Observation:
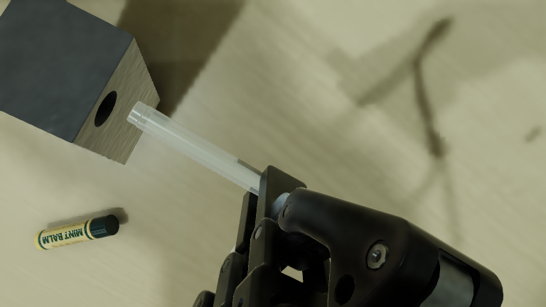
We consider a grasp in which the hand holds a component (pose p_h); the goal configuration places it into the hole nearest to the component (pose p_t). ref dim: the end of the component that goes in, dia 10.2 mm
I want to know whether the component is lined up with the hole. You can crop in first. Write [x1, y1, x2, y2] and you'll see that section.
[60, 0, 240, 180]
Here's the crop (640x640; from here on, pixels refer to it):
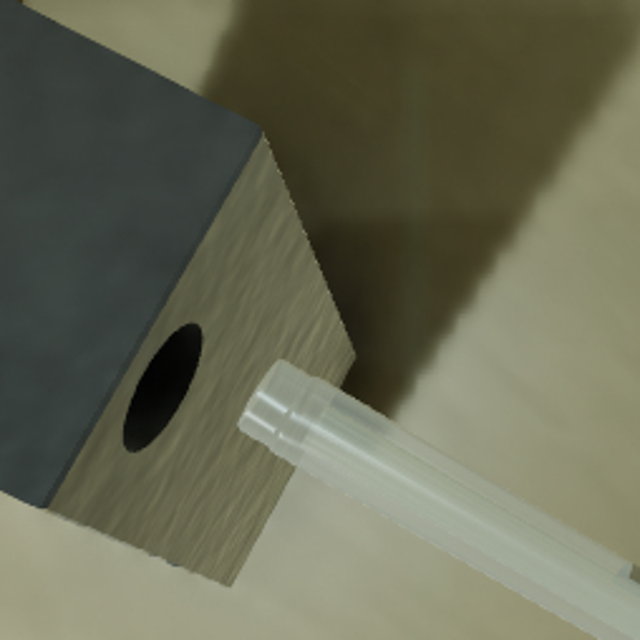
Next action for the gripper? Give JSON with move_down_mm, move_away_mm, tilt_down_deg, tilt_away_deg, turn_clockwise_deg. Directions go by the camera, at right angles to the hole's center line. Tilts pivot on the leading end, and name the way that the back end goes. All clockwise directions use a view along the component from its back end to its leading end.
{"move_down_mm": 4.2, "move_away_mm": -2.6, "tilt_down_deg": -5, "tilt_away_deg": -9, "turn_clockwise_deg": 0}
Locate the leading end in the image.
[258, 393]
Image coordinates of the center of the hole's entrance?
[164, 387]
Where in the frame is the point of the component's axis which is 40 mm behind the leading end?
[556, 566]
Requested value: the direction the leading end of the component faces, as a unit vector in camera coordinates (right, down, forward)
[-0.82, -0.50, -0.26]
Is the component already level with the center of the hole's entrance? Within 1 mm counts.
no
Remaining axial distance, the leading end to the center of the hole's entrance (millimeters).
8.7 mm
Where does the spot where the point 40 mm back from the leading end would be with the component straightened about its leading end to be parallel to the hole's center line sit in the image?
[571, 545]
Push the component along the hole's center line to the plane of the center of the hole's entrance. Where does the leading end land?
[187, 358]
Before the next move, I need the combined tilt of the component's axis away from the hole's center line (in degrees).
10 degrees
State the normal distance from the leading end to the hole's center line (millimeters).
4.9 mm
